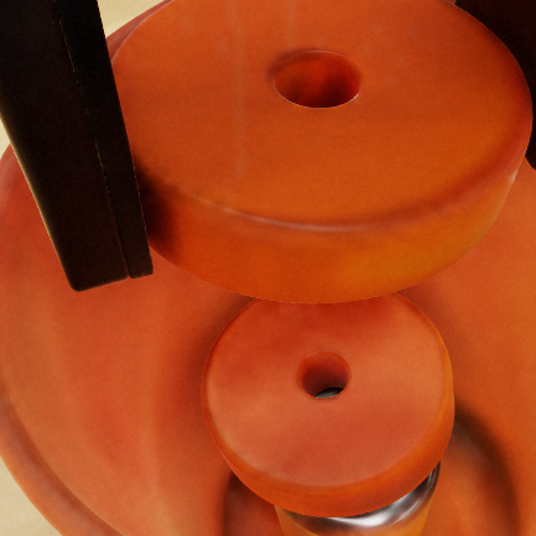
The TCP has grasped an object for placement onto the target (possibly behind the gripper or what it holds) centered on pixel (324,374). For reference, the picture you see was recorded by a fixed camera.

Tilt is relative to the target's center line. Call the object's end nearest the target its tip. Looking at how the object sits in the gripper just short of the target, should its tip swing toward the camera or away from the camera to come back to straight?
Its tip should swing 6° away from the camera.
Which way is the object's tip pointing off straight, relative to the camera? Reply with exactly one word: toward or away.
toward
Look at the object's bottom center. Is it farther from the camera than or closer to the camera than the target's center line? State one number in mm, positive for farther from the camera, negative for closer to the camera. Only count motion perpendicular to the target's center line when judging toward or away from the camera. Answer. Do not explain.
-0.3
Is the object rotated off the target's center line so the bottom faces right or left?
left
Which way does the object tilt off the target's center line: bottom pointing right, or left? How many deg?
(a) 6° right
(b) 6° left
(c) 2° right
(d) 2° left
b
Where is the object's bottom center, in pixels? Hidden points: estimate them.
[308, 162]
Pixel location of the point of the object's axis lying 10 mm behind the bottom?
[311, 71]
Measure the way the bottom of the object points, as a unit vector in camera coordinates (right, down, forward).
[0.01, 0.57, 0.82]
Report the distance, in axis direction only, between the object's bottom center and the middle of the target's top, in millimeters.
44.2 mm
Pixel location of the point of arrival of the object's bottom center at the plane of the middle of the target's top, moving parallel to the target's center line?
[330, 375]
